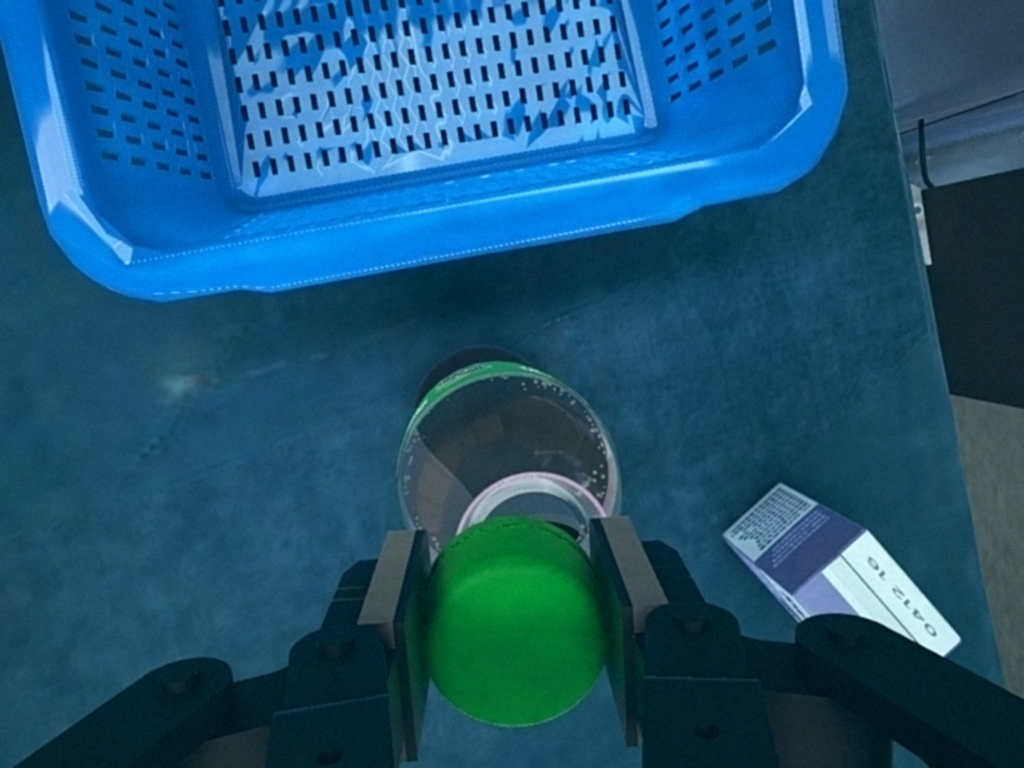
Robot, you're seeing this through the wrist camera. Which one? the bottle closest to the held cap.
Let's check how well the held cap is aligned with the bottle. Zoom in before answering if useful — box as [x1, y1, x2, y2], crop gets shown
[370, 368, 770, 768]
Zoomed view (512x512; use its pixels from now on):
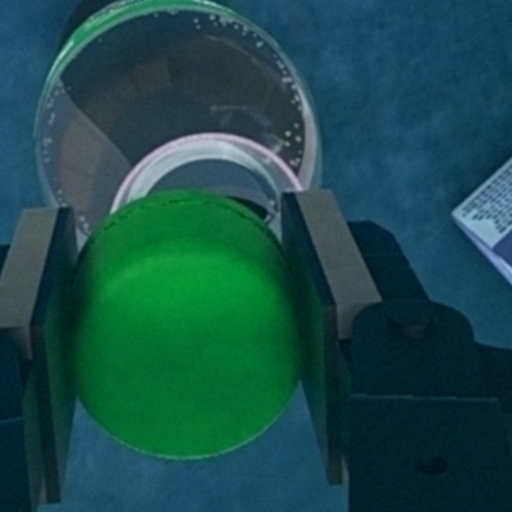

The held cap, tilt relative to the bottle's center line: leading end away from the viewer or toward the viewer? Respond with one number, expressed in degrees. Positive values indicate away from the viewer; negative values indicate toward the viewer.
-6

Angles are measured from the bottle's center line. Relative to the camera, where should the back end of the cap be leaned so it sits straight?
Toward the camera

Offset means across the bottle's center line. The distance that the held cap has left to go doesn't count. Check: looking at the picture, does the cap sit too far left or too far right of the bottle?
Too far left

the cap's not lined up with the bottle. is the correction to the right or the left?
to the right

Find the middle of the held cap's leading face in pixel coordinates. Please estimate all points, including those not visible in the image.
[182, 293]

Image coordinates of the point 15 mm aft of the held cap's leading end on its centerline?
[186, 350]

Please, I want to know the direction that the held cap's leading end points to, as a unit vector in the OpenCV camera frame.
[-0.03, -0.22, 0.97]

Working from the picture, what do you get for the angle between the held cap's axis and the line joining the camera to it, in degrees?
27 degrees

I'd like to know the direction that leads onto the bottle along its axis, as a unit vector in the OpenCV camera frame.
[-0.08, -0.10, 0.99]

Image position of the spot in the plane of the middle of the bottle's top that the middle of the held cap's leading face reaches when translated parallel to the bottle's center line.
[176, 272]
